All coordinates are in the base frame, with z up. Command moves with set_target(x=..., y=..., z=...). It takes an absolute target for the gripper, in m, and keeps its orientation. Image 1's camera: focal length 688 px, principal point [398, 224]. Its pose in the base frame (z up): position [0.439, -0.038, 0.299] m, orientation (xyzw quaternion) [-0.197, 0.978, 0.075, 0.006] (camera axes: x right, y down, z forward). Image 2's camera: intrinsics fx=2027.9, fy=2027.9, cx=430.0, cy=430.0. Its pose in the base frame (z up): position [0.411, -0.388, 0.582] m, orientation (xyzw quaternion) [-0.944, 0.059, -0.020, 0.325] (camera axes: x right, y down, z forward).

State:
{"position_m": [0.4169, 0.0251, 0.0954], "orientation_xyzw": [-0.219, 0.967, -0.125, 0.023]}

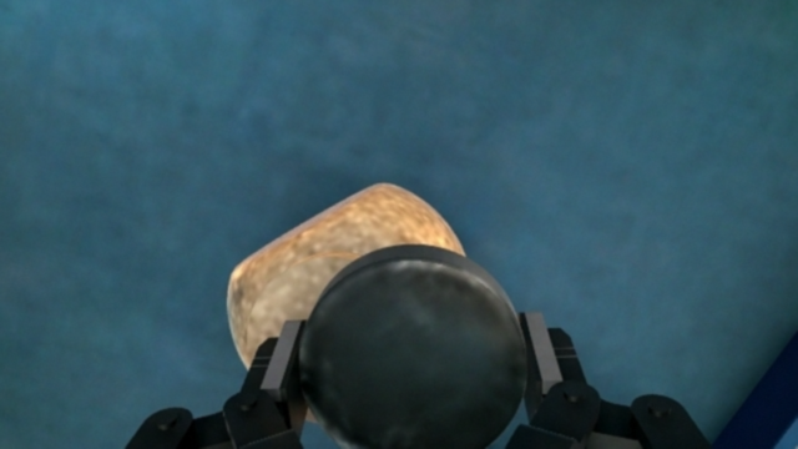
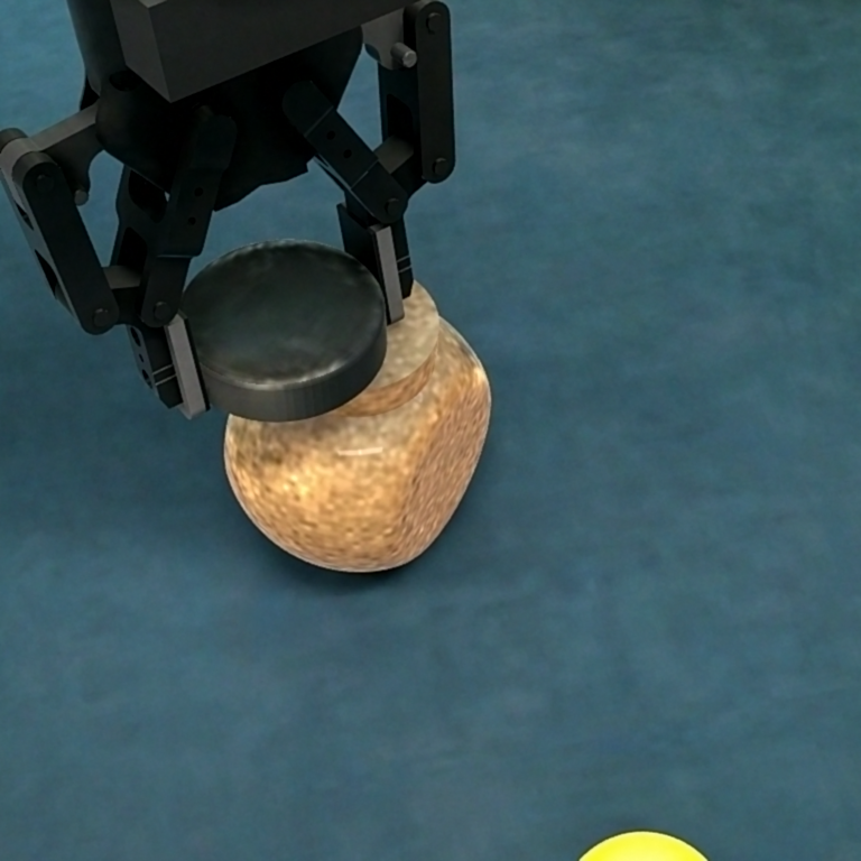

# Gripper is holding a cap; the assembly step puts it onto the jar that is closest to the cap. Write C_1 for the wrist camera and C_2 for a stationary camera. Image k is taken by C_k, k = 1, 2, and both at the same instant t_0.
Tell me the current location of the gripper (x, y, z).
[0.4169, 0.0251, 0.0954]
